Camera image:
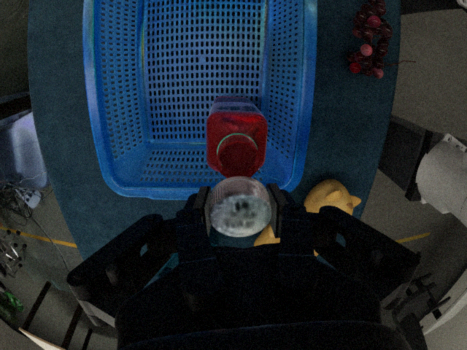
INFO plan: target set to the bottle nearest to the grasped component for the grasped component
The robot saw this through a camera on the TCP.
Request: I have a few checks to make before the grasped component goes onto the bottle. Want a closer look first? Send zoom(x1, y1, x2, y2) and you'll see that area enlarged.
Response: zoom(190, 110, 340, 260)
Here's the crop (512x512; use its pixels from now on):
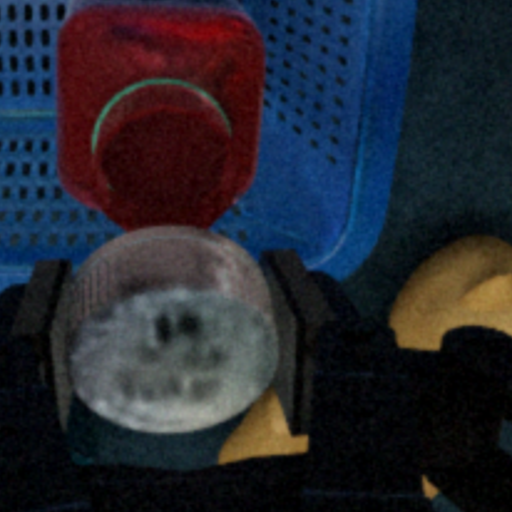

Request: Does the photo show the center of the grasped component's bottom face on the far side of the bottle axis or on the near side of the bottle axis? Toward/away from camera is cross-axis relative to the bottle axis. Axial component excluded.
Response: Far side

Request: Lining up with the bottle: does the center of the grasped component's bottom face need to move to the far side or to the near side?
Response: Near side

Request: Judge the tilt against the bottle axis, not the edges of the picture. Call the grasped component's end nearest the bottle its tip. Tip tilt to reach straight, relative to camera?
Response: 8° away from the camera.

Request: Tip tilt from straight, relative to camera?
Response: 8° toward the camera.

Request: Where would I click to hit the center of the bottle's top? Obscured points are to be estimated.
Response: [166, 175]

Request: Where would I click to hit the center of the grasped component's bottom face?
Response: [168, 308]

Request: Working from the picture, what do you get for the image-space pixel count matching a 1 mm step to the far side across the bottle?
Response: 4.0

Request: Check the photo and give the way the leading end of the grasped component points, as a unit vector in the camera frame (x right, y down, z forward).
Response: [-0.04, -0.57, 0.82]

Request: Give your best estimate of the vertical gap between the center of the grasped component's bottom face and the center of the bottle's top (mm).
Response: 33 mm

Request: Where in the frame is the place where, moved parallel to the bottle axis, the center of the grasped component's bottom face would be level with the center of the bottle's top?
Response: [160, 229]

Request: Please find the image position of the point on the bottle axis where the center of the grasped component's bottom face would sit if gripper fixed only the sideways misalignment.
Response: [175, 246]
